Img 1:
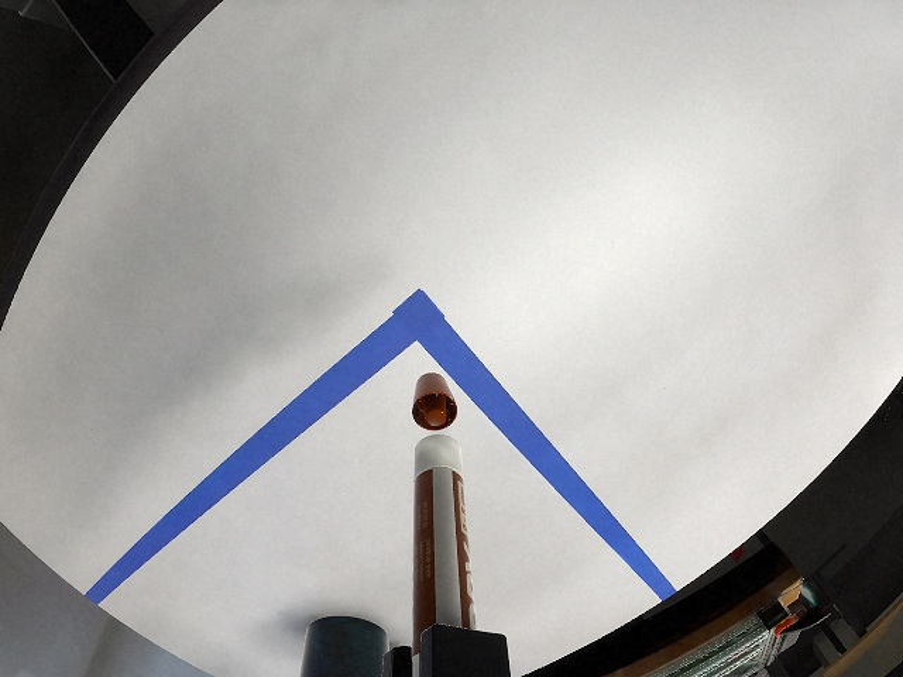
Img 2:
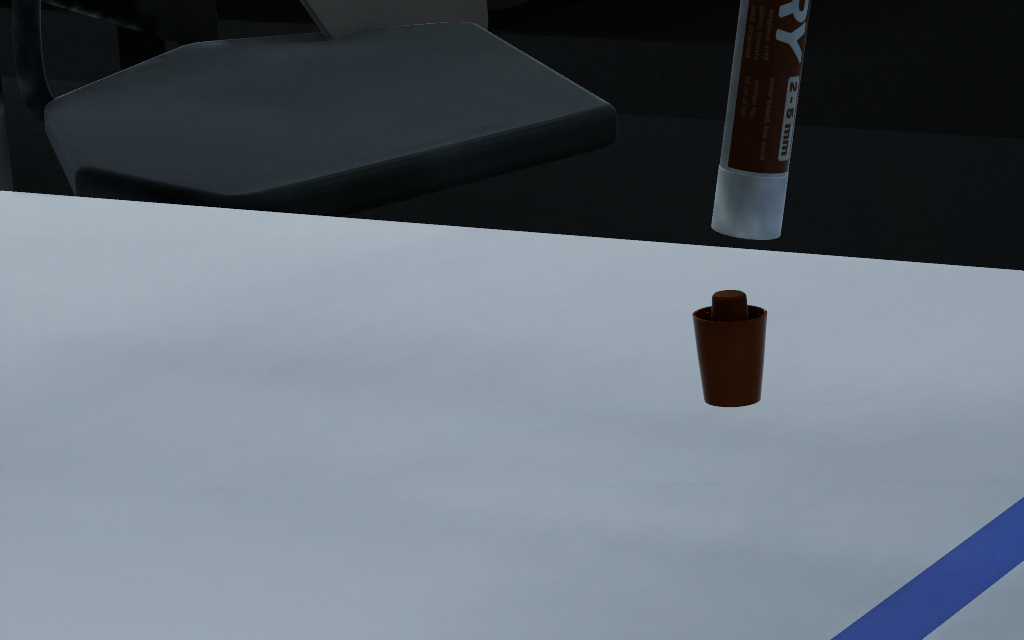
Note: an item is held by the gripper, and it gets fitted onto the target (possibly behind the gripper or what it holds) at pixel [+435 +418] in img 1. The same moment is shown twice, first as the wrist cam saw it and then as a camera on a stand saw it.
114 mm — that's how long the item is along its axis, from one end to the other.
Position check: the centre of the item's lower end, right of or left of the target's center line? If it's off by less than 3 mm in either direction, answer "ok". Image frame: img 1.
ok

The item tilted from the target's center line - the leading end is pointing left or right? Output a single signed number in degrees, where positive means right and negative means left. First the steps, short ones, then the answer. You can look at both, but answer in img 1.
Leading end at [437, 450]
50 mm back along its center line: [441, 563]
If it were straight, that would be at [451, 549]
The difference has a component of 12.1 px left
At about 3.39 px/mm, that's 12.1 / 3.39 = 3.6 mm
Its tail end leans asin(3.6 / 50) = 4° that way, so its leading end points right
Final answer: 4

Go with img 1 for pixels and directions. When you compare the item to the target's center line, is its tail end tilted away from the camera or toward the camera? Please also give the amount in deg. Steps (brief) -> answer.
Leading end at [437, 450]
50 mm back along its center line: [441, 563]
If it were straight, that would be at [451, 549]
The difference has a component of 14.3 px away from the camera
At about 2.07 px/mm, that's 14.3 / 2.07 = 6.9 mm
Its tail end leans asin(6.9 / 50) = 8° that way, so its leading end points toward the camera
Final answer: Away, 8°

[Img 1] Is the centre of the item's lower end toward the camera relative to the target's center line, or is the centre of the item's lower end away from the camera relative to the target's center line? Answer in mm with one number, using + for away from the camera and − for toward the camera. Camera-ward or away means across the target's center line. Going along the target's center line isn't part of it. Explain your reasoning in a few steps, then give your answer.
Img 1: leading end at [437, 450], target at [435, 418]
Img 2: leading end at [745, 231], target at [729, 293]
Let g be the gap along the axis, d the offset away from img 1's camera, and s the offset to the right in img 1
s ≈ -0.9 mm
In img 1 it looks 12.5 mm out along the axis: 0.53 g + 0.85 d = 12.5
In img 2 it looks 15.5 mm out along the axis: 0.97 g + 0.12 d + 0.21 s = 15.5
Solving: g = 15.6 mm, d = 5.0 mm
Final answer: 5.0

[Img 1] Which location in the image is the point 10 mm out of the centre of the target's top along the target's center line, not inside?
[437, 432]

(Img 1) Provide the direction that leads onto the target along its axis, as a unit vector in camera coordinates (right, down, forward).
[-0.10, -0.36, 0.93]

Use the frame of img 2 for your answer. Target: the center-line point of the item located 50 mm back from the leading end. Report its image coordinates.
[770, 38]

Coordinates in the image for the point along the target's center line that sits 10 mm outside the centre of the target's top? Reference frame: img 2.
[727, 255]

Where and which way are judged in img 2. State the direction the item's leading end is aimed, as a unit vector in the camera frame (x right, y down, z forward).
[-0.11, 0.96, 0.24]

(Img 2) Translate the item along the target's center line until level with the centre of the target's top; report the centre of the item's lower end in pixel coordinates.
[747, 291]

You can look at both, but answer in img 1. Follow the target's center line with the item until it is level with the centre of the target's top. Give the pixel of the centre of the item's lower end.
[435, 428]

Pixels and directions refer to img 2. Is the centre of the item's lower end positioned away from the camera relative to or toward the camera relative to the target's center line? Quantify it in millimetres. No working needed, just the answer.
Away, 1.7 mm
